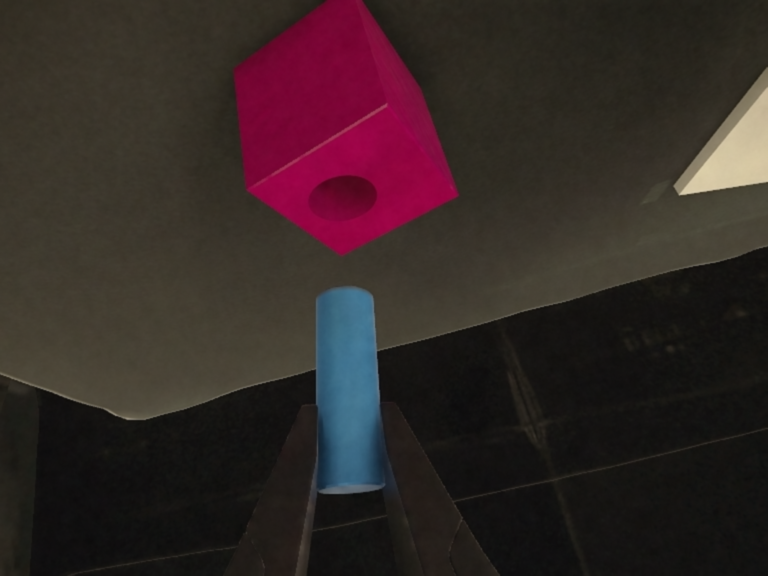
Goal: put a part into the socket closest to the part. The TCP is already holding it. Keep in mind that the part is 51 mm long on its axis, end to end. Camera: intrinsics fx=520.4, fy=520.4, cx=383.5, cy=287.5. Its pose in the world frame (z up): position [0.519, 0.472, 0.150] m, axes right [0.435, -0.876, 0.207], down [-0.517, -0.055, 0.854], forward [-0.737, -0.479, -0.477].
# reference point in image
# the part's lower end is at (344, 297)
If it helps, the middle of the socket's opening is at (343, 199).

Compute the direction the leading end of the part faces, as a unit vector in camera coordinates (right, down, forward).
[-0.07, -0.88, 0.47]
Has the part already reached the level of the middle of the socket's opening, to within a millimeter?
no
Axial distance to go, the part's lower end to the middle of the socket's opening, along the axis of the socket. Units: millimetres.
28.9 mm
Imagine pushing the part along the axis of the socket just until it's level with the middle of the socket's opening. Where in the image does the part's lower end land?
(328, 216)
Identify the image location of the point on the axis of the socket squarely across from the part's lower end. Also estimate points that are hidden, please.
(361, 282)
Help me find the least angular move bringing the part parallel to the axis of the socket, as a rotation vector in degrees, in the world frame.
[7, 5, 0]
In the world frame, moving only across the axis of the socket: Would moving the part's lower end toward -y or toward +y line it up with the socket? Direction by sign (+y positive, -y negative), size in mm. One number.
-1.4
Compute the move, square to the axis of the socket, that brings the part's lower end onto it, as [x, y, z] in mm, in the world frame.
[8.4, -1.4, 0.0]
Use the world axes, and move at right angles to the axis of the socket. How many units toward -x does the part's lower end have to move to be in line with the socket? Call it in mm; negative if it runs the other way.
-8.4
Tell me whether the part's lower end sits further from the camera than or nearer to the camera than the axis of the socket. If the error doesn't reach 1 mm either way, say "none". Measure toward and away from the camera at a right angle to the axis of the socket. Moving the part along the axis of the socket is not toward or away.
further
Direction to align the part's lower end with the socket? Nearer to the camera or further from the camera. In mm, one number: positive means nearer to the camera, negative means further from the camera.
+6.7
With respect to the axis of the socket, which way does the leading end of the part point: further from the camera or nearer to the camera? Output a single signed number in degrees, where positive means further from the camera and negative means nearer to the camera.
-1
